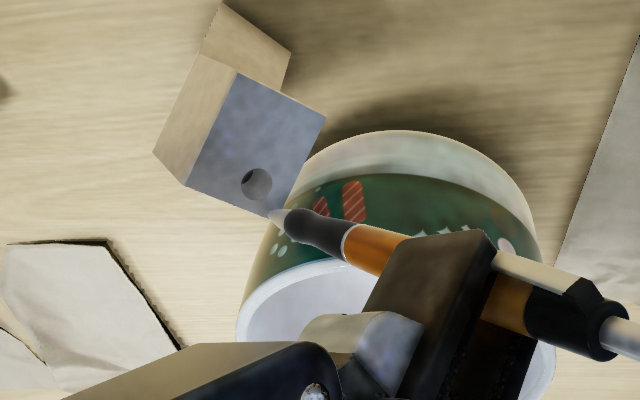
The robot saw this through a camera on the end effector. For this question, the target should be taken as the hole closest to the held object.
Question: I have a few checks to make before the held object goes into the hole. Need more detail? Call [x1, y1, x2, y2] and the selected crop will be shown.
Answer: [190, 140, 360, 310]
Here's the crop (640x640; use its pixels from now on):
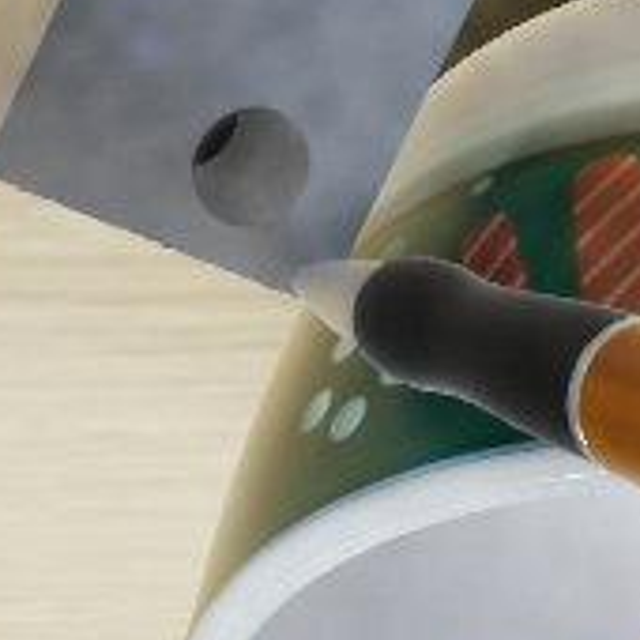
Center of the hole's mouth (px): (251, 167)
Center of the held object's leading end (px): (306, 281)
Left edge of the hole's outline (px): (191, 175)
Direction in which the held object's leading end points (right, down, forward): [-0.49, -0.13, 0.86]
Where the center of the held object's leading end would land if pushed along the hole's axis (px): (300, 275)
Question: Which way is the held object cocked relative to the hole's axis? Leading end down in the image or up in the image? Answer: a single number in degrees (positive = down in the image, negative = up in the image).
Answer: +9
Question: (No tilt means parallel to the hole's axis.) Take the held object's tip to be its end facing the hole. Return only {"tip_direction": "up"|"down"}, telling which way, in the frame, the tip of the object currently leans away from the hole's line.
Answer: {"tip_direction": "down"}
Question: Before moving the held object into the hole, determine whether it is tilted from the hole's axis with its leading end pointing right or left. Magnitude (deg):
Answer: Left, 5°
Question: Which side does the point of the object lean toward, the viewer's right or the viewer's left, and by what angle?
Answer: The viewer's left, 5°
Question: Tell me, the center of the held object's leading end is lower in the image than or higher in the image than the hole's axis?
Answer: Lower
